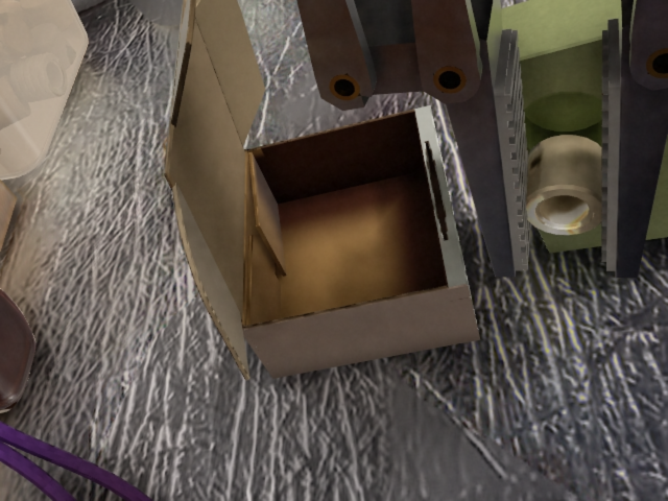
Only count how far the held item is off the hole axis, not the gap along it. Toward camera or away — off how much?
5.6 mm away from the camera.

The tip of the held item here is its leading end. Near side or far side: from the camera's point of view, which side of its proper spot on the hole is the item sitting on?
Far side

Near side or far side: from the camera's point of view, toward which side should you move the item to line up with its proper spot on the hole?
Near side
